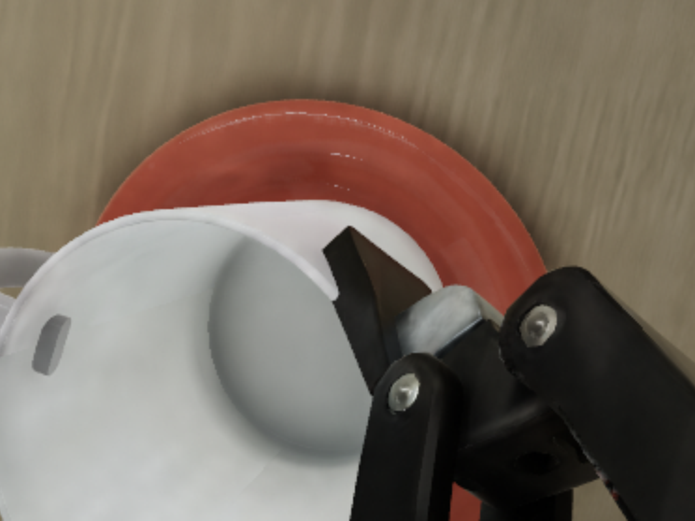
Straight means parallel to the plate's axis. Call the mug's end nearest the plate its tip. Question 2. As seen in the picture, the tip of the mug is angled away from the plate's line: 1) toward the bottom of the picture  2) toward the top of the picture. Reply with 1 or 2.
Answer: 1

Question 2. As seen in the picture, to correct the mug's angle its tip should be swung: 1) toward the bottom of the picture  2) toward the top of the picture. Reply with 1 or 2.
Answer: 2

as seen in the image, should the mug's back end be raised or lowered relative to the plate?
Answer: it should be lowered.

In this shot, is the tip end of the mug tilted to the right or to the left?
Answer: It's tilted to the right.

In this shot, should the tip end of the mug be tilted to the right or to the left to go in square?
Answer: It should be tilted to the left.

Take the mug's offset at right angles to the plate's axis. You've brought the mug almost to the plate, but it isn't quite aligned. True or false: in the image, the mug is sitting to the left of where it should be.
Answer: False

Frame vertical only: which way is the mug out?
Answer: Toward the top

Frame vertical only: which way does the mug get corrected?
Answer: Toward the bottom

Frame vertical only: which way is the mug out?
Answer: Toward the top
